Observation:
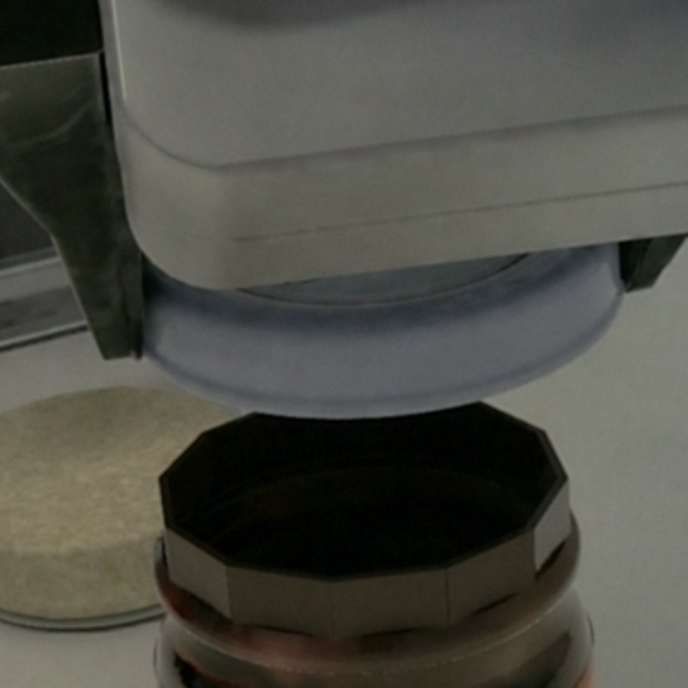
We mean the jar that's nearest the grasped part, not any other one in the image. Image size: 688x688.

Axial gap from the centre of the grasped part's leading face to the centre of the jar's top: 26.2 mm

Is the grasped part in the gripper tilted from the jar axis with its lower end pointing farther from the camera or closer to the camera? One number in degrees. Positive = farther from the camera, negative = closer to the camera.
1
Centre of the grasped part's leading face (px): (374, 305)
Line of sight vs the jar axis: 62°
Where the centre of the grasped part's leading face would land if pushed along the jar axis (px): (386, 482)
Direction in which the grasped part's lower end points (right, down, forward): [0.14, 0.86, 0.49]
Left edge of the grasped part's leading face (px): (135, 326)
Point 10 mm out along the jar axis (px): (353, 411)

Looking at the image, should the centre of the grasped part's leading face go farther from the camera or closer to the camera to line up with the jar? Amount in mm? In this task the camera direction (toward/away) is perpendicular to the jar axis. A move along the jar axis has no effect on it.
2.1 mm farther

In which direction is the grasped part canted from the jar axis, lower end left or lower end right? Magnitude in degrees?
1° right
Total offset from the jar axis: 4.3 mm
